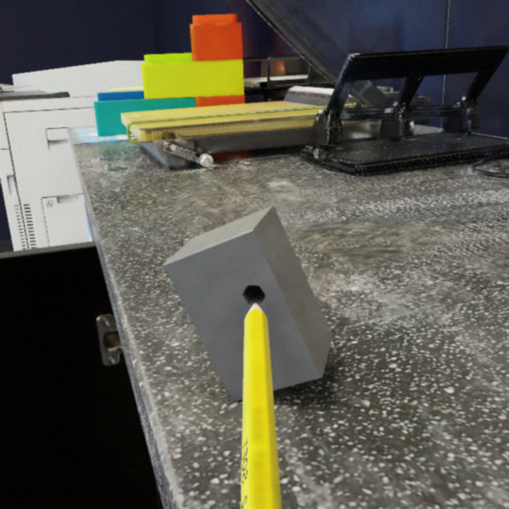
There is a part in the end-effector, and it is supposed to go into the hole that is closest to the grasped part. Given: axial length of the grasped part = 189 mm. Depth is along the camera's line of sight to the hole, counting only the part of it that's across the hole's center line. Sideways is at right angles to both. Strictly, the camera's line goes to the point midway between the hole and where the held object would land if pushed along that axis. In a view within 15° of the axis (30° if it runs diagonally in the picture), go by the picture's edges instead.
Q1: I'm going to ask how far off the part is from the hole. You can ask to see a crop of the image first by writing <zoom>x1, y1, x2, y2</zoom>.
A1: <zoom>190, 250, 310, 370</zoom>
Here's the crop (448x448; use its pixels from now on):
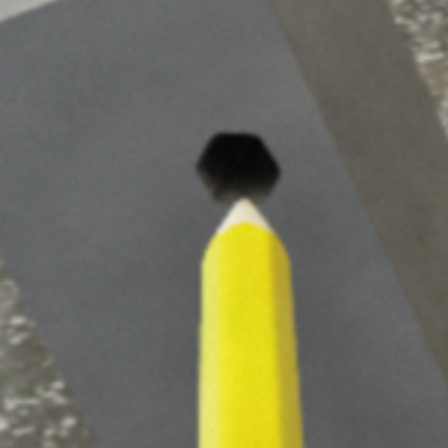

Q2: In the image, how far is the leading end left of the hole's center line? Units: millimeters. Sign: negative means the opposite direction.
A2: -1.8

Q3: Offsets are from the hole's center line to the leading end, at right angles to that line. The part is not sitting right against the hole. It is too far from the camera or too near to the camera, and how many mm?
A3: Too near to the camera, by 3.8 mm.

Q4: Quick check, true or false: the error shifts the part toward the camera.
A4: True

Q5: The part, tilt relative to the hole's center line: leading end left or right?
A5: left

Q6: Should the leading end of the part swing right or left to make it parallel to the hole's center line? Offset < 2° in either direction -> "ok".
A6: right

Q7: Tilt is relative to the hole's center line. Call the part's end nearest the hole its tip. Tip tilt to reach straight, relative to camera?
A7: 9° toward the camera.

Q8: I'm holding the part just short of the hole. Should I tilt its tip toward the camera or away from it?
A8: Toward the camera.

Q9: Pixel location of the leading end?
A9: [244, 196]

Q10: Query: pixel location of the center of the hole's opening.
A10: [238, 170]

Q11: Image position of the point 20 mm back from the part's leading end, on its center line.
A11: [246, 291]

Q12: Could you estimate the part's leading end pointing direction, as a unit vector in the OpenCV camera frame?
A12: [-0.01, -0.31, 0.95]

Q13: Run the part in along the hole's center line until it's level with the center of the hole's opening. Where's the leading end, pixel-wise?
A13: [271, 149]

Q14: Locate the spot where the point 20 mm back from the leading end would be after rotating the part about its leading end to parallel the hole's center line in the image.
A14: [186, 295]
